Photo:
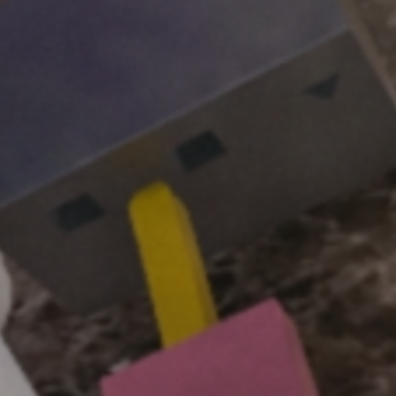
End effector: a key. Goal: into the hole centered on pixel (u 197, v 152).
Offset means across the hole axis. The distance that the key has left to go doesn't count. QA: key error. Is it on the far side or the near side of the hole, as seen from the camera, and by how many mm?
Far side, 1.5 mm
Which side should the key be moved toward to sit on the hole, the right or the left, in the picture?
right
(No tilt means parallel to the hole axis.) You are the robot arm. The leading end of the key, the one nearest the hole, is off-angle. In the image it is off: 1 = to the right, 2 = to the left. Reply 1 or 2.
1
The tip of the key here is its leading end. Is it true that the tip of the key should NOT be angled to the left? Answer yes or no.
no
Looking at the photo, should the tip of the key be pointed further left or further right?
It should be pointed further left.
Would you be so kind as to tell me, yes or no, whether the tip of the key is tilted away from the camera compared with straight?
Yes
